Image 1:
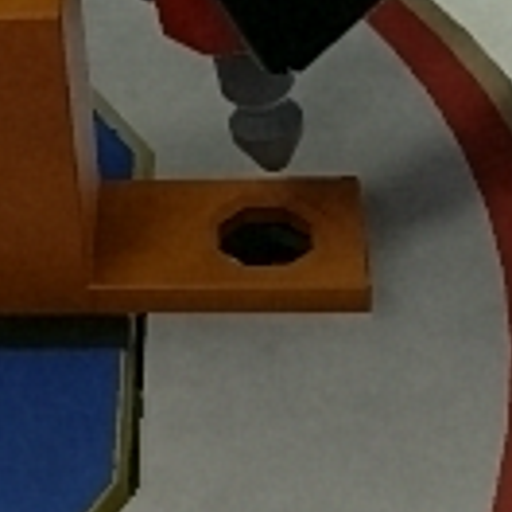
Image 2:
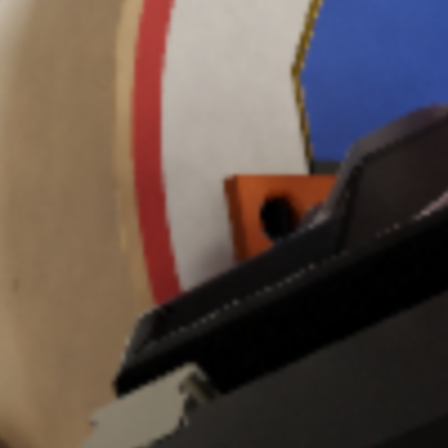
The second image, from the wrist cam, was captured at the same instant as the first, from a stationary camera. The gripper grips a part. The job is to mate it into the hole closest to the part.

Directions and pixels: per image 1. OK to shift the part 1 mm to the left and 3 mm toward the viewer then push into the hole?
No. Tilt the part's rear end 8.2° to the right, pivoting on its leading end. Then make that move, and guide it straight in.
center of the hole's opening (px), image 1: (265, 228)
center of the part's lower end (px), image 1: (275, 164)
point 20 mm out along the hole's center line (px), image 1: (256, 21)
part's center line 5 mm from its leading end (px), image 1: (264, 115)
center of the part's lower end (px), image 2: (301, 230)
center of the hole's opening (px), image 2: (283, 220)
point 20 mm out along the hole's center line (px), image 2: (378, 185)
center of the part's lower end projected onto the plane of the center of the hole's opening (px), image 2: (281, 237)
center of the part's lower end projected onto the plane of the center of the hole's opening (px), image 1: (277, 208)
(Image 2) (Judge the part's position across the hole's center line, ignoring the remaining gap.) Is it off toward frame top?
No
